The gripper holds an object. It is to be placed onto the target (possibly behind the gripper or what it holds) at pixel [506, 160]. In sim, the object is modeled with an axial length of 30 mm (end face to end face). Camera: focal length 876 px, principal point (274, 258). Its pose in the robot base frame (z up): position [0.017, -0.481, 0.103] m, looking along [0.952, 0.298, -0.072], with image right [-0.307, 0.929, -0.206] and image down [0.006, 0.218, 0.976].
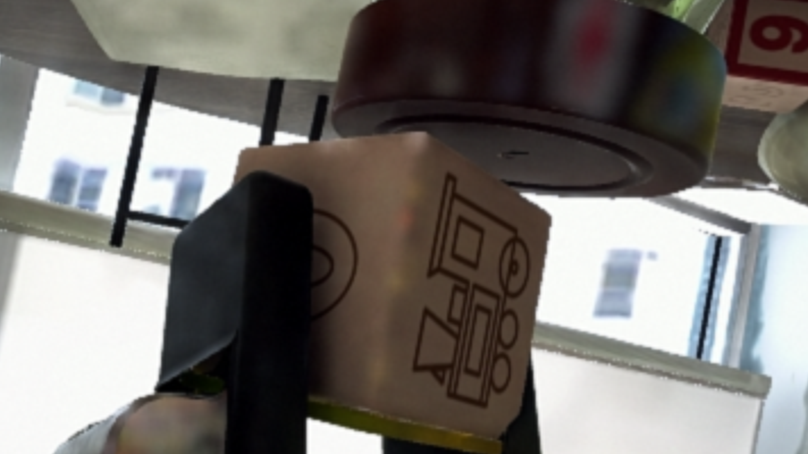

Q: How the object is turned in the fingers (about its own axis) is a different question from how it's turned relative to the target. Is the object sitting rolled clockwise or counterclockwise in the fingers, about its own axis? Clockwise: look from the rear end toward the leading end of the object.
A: clockwise
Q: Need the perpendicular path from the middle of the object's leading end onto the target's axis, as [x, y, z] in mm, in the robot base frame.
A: [-3.3, 12.7, 0.0]
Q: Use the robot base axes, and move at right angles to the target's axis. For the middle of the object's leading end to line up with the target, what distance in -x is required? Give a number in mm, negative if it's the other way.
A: 3.3
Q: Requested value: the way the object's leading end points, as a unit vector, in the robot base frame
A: [0.08, 0.04, -1.00]
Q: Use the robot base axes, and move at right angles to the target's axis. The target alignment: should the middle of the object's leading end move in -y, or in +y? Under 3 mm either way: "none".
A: +y
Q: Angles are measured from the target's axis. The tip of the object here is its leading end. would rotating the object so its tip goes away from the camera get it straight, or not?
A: no
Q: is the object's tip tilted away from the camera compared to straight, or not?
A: yes
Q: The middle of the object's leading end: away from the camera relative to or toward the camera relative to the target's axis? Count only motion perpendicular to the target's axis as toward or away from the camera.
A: toward
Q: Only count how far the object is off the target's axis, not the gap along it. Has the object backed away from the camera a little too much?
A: No
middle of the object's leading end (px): (395, 179)
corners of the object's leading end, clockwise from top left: (232, 146), (425, 127), (563, 213), (375, 214)
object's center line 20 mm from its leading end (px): (362, 339)
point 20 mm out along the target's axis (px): (476, 319)
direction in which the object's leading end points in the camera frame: [0.22, -0.96, 0.16]
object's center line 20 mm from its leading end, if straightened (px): (363, 339)
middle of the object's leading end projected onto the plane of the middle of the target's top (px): (403, 137)
